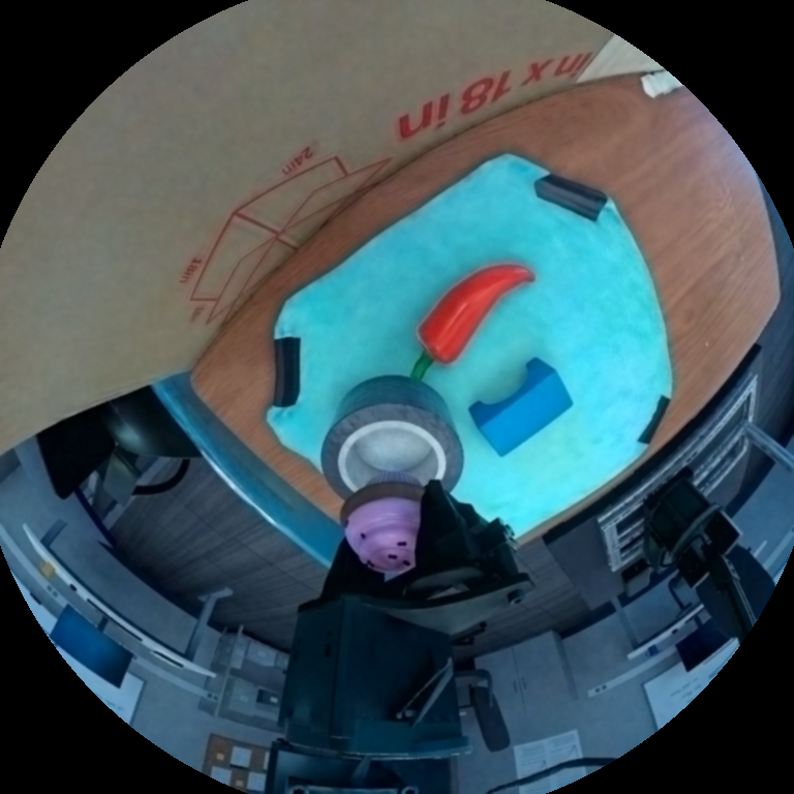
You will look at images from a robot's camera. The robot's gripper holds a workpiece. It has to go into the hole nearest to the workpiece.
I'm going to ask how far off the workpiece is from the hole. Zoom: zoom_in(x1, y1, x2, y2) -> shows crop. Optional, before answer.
zoom_in(250, 390, 500, 640)
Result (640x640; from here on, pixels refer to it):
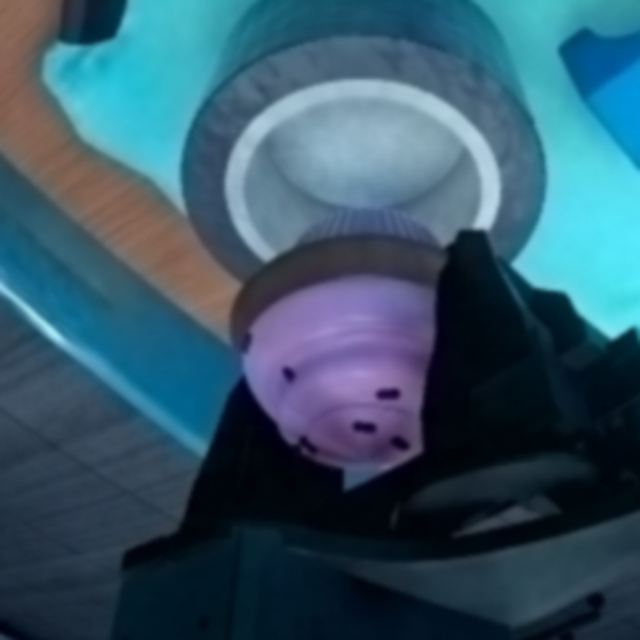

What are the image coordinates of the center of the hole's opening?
(362, 200)

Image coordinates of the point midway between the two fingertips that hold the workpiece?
(380, 323)

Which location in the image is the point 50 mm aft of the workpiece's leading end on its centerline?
(368, 457)

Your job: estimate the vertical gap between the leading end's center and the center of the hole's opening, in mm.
15.4 mm

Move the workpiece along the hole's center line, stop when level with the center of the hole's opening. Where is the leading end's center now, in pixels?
(368, 213)

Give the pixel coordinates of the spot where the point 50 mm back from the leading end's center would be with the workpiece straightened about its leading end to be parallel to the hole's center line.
(365, 460)

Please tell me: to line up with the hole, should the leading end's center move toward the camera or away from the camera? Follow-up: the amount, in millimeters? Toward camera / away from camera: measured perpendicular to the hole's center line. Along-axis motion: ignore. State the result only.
Toward, 3.9 mm

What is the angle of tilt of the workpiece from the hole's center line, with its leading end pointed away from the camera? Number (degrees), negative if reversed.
1

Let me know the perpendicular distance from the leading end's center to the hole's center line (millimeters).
4.1 mm
